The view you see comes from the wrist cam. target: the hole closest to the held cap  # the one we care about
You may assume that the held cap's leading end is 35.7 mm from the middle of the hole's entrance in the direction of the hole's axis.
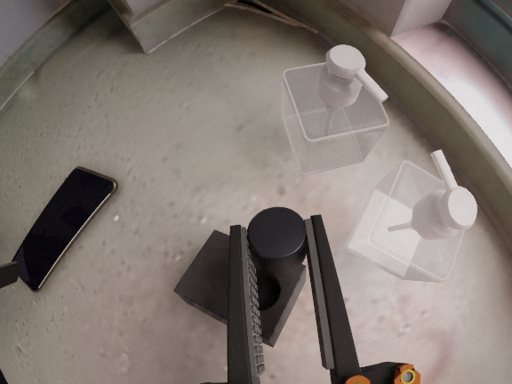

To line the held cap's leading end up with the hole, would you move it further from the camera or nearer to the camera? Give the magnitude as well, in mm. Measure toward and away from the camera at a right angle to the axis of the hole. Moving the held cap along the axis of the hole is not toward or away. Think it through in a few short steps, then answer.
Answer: Leading end at (279, 249), hole at (257, 289)
Gap along the axis ≈ 35.7 mm
Pushed straight in, it lands at (284, 279)
Its miss has a component of 3.6 px further from the camera
Scale that way ≈ 1.54 px/mm
Offset = 3.6 / 1.54 = 2.3 mm
So: 2.3 mm nearer
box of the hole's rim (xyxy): [235, 269, 280, 311]
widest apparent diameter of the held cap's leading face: 54 px
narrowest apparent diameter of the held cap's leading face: 48 px
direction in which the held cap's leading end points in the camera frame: [0.06, 0.56, 0.83]
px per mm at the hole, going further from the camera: 1.6
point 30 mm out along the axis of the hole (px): (249, 267)
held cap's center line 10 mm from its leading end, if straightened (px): (278, 238)
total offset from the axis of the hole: 16.7 mm
